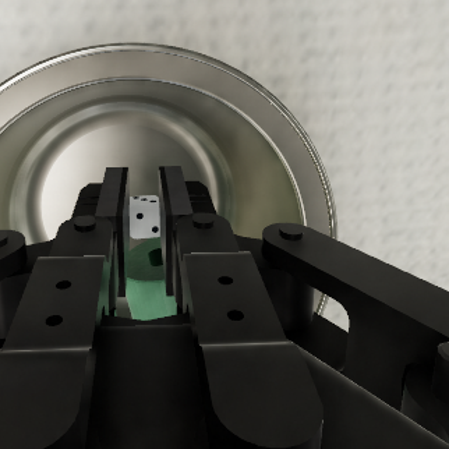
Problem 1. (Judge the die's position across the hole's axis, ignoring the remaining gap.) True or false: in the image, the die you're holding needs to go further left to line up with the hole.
False

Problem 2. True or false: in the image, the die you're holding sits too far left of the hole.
True

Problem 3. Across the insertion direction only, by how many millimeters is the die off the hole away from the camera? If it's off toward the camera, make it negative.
+2.1 mm

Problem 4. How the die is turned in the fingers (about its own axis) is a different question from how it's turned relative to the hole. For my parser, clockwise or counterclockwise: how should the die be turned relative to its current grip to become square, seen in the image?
clockwise

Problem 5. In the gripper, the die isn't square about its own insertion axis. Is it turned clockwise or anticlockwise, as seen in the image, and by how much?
anticlockwise, 9°

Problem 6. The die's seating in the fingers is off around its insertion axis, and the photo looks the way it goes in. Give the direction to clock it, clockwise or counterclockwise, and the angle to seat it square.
clockwise, 9°

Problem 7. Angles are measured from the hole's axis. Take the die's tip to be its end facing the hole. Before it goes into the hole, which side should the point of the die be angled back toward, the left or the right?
It should be angled back toward the right.
